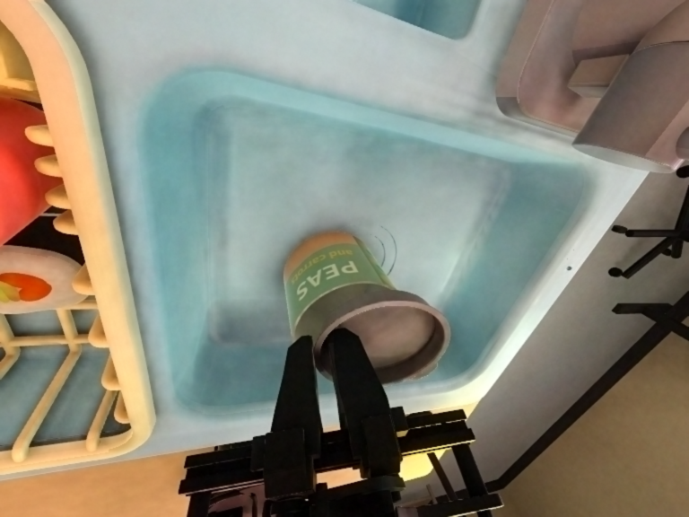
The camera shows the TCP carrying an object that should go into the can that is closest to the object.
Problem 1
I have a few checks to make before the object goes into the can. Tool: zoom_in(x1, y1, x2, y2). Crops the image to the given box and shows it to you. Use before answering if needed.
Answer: zoom_in(220, 190, 480, 450)
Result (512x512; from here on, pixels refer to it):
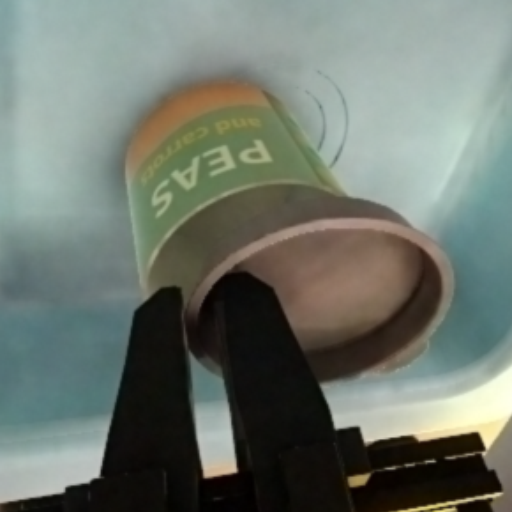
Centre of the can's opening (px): (260, 275)
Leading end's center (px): (310, 282)
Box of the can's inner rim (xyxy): [146, 182, 364, 351]
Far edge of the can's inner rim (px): (290, 337)
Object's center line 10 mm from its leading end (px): (320, 315)
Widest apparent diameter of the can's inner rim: 228 px
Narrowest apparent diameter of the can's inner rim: 154 px
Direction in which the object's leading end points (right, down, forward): [-0.13, -0.58, 0.80]
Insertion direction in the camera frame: [-0.26, -0.51, 0.82]
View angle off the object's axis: 53°
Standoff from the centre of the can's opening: 0.0078 m
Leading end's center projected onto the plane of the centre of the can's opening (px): (300, 261)

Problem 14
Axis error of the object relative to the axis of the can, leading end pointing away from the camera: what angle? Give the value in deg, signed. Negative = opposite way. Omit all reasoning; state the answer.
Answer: -1

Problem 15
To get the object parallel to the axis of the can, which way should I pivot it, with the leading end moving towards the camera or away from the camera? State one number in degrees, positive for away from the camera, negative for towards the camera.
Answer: 1

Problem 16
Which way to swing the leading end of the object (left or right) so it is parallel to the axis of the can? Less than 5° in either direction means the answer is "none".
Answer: Left

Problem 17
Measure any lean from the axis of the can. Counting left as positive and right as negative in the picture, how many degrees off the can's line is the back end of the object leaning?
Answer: 8°
